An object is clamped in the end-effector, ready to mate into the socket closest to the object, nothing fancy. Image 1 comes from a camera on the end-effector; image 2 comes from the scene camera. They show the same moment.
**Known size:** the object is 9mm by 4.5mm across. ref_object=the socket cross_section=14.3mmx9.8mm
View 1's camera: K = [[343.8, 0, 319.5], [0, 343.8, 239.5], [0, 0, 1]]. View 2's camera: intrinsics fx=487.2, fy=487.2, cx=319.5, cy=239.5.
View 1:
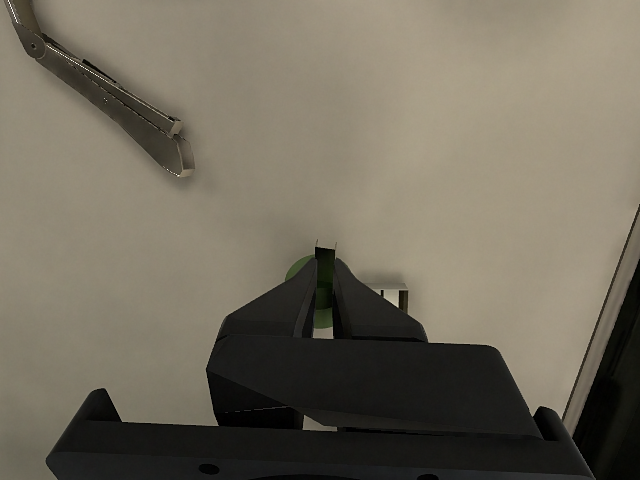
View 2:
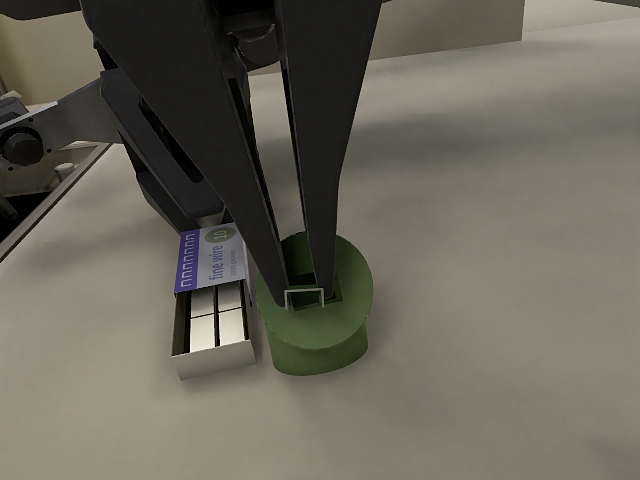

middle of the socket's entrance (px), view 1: (318, 280)
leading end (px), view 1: (325, 277)
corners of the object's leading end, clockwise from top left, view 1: (317, 272), (334, 275), (333, 282), (315, 280)
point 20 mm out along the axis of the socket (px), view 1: (315, 254)
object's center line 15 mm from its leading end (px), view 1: (325, 258)
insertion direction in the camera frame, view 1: [0.06, 0.66, 0.75]
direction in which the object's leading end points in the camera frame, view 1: [-0.01, 0.67, 0.74]
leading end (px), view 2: (304, 293)
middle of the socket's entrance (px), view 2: (315, 289)
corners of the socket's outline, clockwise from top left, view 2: (287, 277), (335, 267), (343, 300), (294, 311)
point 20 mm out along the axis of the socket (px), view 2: (322, 291)
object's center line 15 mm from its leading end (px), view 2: (304, 296)
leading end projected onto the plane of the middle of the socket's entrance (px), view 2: (304, 292)
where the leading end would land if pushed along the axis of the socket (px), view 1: (325, 279)
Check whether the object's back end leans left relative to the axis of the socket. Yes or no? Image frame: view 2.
yes
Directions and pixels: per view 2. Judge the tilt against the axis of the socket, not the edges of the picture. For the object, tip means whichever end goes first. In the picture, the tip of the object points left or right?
right
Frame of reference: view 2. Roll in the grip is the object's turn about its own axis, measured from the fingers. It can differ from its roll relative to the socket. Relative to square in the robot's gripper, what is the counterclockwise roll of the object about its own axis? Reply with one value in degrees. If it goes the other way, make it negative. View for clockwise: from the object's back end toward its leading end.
-9
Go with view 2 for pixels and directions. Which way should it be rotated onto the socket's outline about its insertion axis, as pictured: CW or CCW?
CCW
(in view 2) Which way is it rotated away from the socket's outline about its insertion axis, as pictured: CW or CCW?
CW
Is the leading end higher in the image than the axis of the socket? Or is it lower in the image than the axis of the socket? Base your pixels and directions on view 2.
lower
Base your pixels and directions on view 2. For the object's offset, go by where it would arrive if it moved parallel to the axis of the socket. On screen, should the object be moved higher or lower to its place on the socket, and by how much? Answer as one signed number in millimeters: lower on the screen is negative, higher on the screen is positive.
+1 mm
